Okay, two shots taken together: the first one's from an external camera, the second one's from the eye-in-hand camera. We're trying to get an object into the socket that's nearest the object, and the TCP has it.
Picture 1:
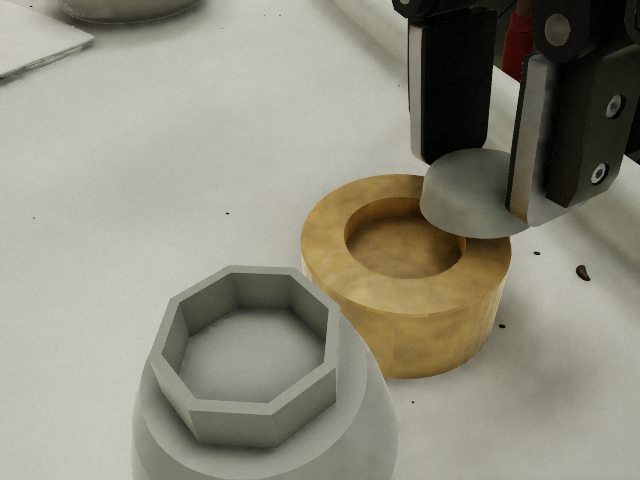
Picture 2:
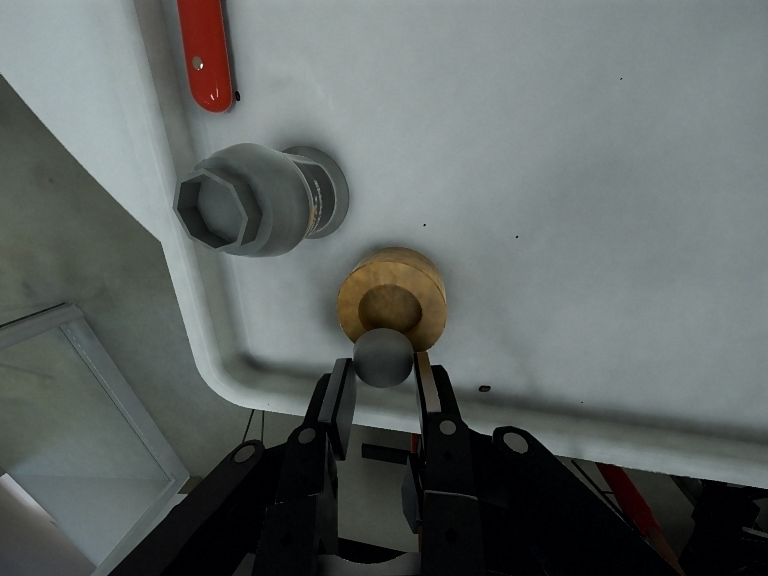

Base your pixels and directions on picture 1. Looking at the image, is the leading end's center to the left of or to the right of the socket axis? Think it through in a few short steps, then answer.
Leading end at (478, 204), socket at (404, 234)
Gap along the axis ≈ 4.5 mm
Pushed straight in, it lands at (475, 218)
Its miss has a component of 68.2 px right
Scale that way ≈ 3.95 px/mm
Offset = 68.2 / 3.95 = 17.3 mm
Answer: Right

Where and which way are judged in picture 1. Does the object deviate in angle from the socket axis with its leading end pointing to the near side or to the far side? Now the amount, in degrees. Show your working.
If it were straight, the object would be seen about 52° from end-on
It's seen about 58° from end-on
Its back end leans 58 - 52 = 6° to the far side, so its leading end points to the near side
Answer: Near side, 6°

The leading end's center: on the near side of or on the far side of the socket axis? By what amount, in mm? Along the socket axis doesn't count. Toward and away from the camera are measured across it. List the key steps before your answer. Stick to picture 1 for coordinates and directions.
Picture 1: leading end at (478, 204), socket at (404, 234)
Picture 2: leading end at (383, 354), socket at (389, 314)
Let g be the gap along the axis, d the offset away from picture 1's camera, and s the offset to the right in picture 1
s ≈ 17.3 mm
In picture 1 it looks 9.4 mm out along the axis: 0.74 g + 0.67 d - 0.05 s = 9.4
In picture 2 it looks 2.8 mm across the axis (right is positive): 0.92 d - 0.39 s = 2.8
Solving: g = 4.5 mm, d = 10.4 mm
Answer: Far side, 10.4 mm

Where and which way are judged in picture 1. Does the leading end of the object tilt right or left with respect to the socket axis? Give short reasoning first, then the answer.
Leading end at (478, 204)
10 mm back along its center line: (481, 170)
If it were straight, that would be at (484, 173)
The difference has a component of 3.4 px left
At about 4.22 px/mm, that's 3.4 / 4.22 = 0.8 mm
Its back end leans asin(0.8 / 10) = 5° that way, so its leading end points right
Answer: Right

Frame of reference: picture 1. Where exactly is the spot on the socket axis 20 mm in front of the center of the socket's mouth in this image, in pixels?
(410, 170)

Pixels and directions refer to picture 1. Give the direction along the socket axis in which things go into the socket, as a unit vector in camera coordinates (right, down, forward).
[0.03, 0.73, 0.68]

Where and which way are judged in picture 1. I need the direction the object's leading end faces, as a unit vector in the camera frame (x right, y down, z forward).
[0.08, 0.81, 0.58]

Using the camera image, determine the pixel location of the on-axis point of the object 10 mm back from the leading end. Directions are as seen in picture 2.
(382, 367)

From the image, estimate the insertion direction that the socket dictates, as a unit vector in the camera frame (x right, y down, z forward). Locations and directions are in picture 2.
[0.17, -0.38, 0.91]

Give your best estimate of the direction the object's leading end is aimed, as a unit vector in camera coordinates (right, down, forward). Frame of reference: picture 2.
[0.03, -0.39, 0.92]

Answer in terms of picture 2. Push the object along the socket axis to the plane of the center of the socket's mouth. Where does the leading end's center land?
(384, 348)
